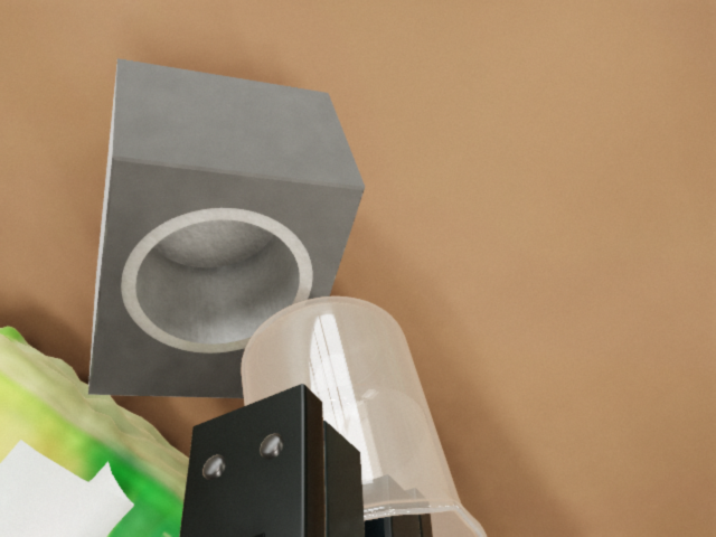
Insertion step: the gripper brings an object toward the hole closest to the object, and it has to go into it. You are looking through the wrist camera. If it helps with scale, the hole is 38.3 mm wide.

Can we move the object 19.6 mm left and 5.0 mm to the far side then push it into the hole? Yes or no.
Yes. It's already straight, so go ahead.
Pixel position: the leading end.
x=322, y=349
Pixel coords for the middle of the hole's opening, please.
x=219, y=285
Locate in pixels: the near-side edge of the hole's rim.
x=205, y=221
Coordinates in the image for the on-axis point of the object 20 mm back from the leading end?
x=339, y=426
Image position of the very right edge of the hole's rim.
x=299, y=271
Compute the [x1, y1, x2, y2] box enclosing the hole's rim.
[136, 220, 299, 343]
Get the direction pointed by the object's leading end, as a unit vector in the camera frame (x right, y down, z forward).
[-0.19, -0.64, 0.74]
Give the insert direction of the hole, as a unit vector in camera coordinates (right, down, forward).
[-0.21, -0.63, 0.75]
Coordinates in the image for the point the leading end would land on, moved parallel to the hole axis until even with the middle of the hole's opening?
x=299, y=255
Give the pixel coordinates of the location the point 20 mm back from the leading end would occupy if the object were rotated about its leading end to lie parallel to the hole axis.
x=341, y=425
